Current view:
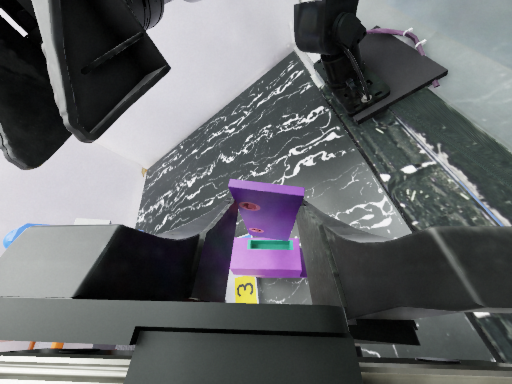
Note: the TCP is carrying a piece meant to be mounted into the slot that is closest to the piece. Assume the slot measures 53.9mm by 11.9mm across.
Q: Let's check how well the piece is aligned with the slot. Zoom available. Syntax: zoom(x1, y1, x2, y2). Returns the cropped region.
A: zoom(180, 110, 340, 270)
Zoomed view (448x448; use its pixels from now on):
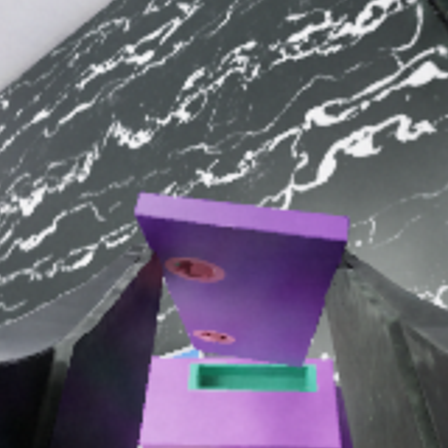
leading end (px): [248, 352]
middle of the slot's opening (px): [252, 377]
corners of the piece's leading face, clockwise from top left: [197, 337], [303, 354], [302, 368], [194, 350]
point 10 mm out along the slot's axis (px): [251, 368]
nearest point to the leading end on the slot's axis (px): [250, 352]
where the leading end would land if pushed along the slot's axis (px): [250, 377]

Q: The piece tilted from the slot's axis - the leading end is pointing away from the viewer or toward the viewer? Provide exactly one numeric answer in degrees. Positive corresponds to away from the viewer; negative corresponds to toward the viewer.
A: 12

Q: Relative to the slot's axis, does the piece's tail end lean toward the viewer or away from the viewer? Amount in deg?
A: toward, 12°

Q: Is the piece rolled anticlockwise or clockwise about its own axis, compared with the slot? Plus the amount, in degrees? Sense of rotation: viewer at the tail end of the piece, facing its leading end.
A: clockwise, 8°

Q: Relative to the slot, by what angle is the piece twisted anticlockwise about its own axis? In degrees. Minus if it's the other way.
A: -8

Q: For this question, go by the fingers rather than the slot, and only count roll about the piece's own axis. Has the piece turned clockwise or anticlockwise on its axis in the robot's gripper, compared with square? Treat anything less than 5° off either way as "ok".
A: clockwise
